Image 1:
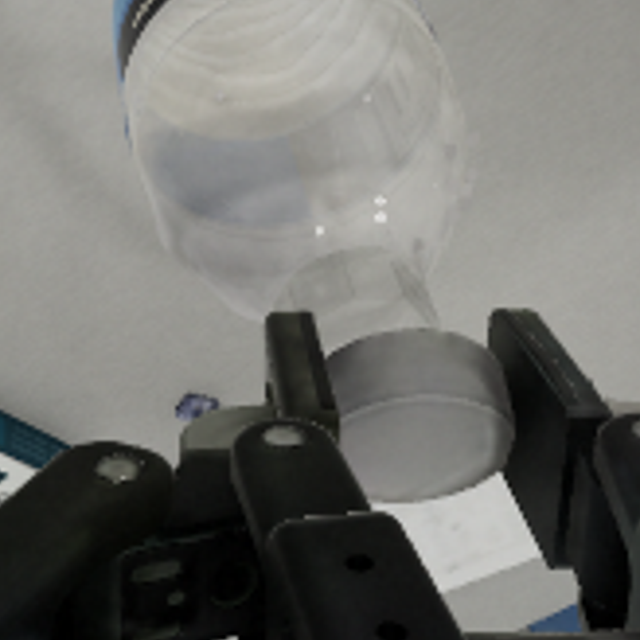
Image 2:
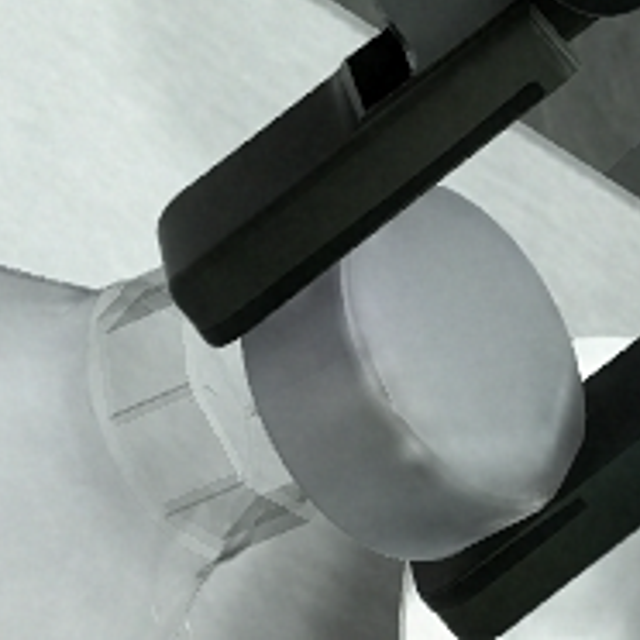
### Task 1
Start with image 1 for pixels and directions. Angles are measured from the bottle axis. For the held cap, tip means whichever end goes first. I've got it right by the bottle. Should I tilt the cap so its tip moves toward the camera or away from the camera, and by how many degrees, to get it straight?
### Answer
Tip away from the camera, 4°
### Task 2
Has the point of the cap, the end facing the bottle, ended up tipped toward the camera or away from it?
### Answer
Toward the camera
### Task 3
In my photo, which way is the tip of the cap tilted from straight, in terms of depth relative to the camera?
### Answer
Toward the camera
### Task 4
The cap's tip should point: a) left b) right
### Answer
a
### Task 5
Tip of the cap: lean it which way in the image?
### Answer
Left
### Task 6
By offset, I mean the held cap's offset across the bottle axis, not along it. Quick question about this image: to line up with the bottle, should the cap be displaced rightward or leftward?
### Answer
It should be displaced leftward.
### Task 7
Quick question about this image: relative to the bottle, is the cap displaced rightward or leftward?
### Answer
It's displaced rightward.
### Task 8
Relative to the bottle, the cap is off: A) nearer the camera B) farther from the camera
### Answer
B
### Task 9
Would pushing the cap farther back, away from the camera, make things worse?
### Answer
Yes
